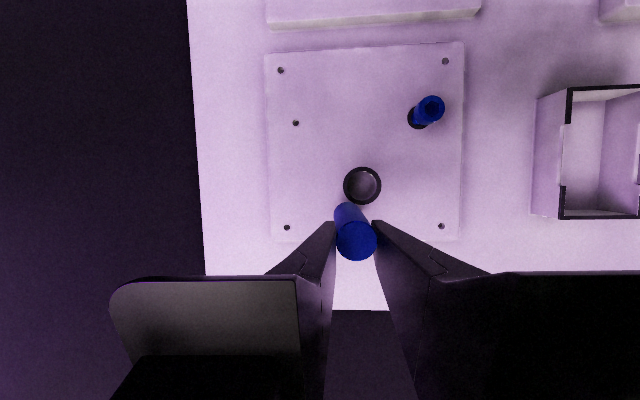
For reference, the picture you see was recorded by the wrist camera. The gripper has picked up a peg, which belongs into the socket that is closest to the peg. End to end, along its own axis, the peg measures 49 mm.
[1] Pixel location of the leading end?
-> (347, 215)
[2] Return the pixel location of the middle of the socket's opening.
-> (362, 185)
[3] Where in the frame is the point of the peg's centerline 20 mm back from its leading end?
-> (350, 223)
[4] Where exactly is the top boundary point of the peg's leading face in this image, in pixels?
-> (347, 201)
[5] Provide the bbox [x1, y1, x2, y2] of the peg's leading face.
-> [333, 201, 361, 228]
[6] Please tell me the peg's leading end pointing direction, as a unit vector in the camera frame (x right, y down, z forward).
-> [0.04, -0.14, 0.99]
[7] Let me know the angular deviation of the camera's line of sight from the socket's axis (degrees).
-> 6.1
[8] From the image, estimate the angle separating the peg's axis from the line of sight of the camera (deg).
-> 12.4
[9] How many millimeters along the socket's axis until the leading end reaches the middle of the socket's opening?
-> Unclear from nearly end-on: about 0 to 14 mm. A look from the side would help.
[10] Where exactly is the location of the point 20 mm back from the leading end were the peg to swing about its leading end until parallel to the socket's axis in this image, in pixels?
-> (348, 221)
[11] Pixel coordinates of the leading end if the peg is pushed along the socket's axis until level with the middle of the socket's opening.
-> (347, 214)
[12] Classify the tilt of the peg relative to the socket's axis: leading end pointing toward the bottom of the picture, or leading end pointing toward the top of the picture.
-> Up
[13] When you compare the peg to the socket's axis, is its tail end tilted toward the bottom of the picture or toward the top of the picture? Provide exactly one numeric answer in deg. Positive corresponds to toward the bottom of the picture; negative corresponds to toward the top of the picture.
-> 2.4
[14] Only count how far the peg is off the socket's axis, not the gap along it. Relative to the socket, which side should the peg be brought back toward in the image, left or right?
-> Right
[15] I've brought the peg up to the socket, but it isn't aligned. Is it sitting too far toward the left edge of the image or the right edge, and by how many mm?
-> The left edge, 8.5 mm
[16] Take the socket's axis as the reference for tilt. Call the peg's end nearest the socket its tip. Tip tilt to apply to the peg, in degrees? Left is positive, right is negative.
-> -2.0°
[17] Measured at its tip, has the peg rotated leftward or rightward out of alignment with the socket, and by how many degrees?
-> Leftward, 2.0°
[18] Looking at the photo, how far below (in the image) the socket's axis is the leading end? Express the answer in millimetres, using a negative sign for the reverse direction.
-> 16.9
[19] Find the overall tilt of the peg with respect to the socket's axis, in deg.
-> 3.1
